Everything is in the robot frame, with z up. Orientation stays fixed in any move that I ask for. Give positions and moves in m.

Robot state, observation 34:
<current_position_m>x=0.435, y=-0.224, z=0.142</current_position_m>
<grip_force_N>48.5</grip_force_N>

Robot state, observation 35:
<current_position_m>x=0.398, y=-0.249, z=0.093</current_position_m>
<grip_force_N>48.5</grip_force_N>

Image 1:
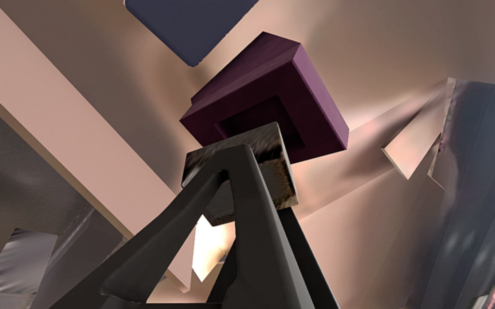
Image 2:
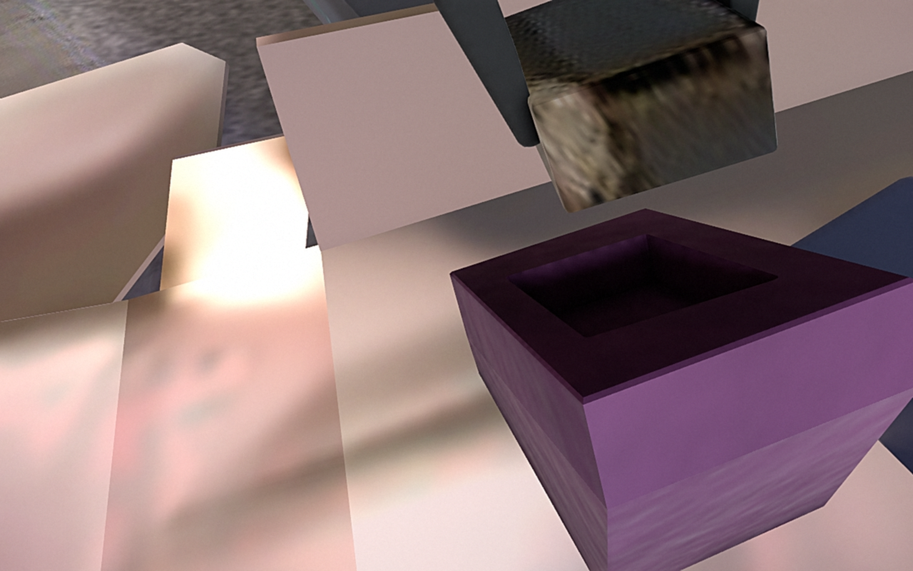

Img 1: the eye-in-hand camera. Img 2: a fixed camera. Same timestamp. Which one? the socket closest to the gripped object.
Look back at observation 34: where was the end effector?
x=0.435, y=-0.224, z=0.142
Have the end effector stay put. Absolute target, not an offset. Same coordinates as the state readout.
x=0.398, y=-0.249, z=0.093
